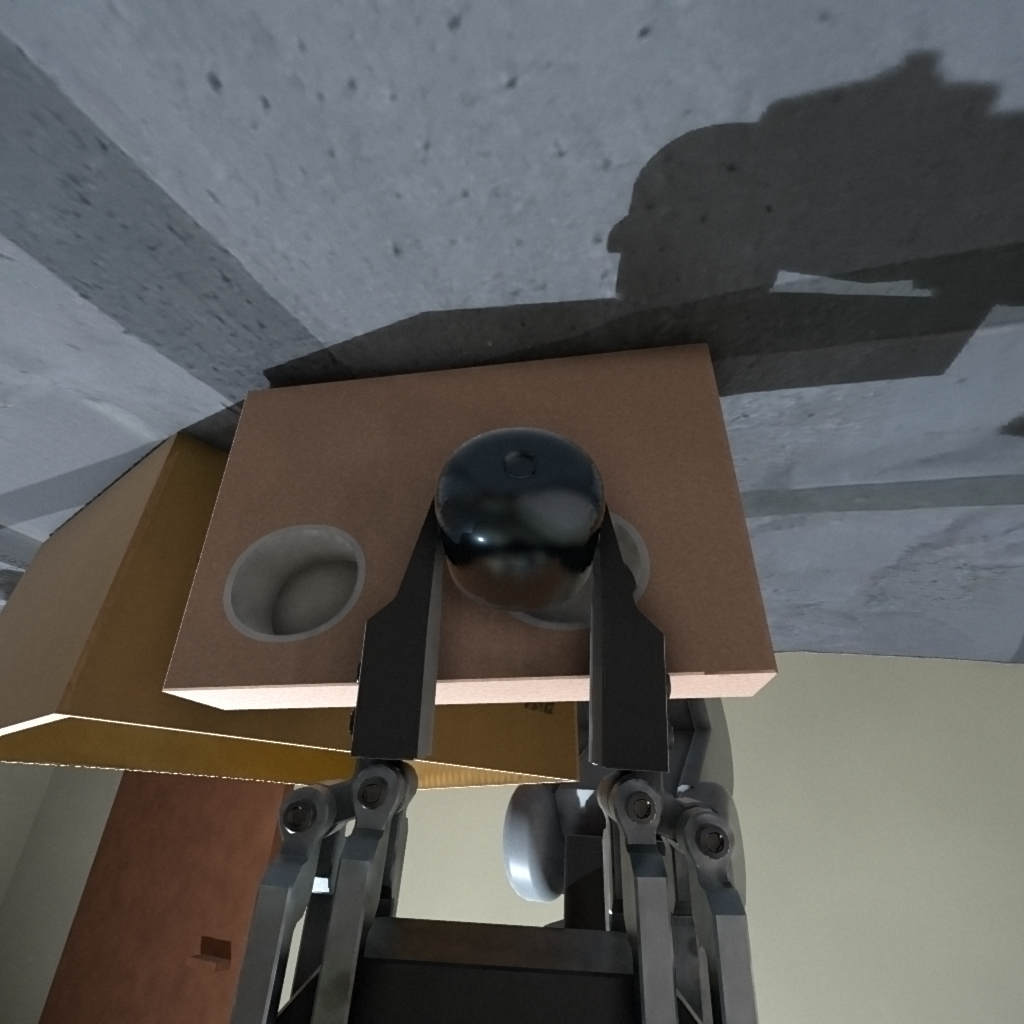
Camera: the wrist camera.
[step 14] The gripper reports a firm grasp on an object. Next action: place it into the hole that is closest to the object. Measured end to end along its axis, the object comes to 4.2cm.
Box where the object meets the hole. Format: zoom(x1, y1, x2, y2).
zoom(330, 360, 760, 790)
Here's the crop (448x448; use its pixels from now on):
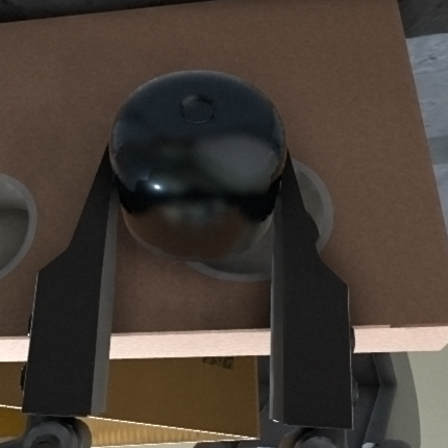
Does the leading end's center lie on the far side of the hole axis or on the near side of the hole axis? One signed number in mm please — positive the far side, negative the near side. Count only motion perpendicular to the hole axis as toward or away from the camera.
+2.8
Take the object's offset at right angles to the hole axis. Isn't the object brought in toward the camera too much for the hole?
No
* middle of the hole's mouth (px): [248, 213]
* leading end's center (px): [197, 202]
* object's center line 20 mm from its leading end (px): [197, 164]
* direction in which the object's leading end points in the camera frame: [0.01, 0.49, 0.87]
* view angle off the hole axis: 23°
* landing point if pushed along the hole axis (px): [201, 214]
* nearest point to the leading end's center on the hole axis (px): [245, 200]
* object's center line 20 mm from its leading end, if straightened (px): [184, 165]
